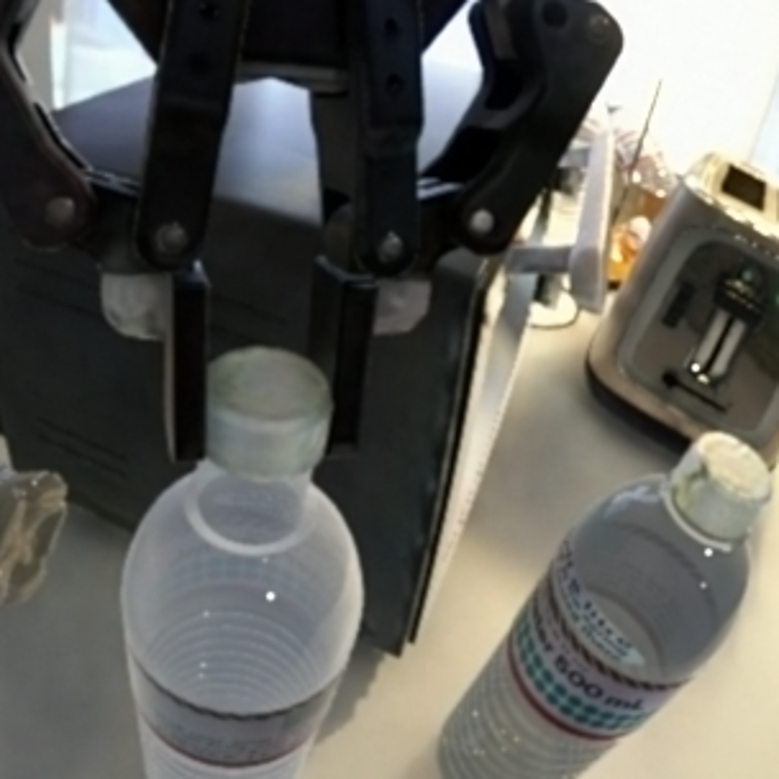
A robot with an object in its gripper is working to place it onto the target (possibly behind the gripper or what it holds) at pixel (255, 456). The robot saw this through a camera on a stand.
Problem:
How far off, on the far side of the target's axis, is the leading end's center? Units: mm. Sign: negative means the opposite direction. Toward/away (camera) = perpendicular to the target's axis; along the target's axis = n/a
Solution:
4

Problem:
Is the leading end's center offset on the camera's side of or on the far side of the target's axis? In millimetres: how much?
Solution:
Far side, 4 mm

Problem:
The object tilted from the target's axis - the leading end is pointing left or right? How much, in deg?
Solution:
Left, 0.1 degrees
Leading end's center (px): [261, 435]
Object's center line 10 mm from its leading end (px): [265, 398]
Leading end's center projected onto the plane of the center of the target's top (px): [260, 444]
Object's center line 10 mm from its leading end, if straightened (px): [265, 399]
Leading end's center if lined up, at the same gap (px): [256, 447]
